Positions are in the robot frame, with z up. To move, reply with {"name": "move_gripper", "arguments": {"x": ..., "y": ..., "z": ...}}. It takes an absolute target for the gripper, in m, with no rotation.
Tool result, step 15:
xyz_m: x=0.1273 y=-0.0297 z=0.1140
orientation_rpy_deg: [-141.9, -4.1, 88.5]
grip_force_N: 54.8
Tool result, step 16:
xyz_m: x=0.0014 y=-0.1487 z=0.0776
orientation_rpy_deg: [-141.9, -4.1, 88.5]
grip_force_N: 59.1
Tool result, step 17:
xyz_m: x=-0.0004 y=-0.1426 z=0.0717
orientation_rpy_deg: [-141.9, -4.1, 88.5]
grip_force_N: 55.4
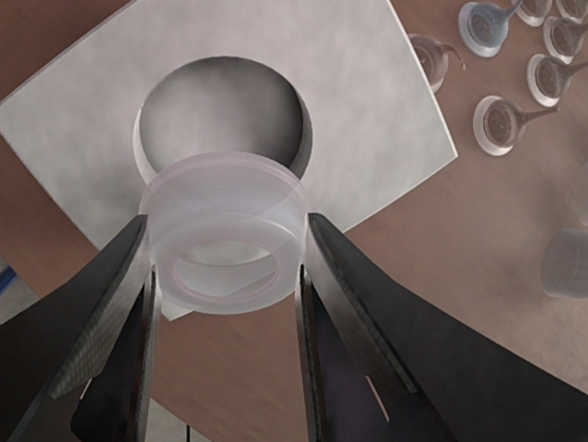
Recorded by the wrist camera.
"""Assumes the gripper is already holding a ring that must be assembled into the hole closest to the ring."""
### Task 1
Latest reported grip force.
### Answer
55.4 N
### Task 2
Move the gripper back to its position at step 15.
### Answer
{"name": "move_gripper", "arguments": {"x": 0.1273, "y": -0.0297, "z": 0.1140}}
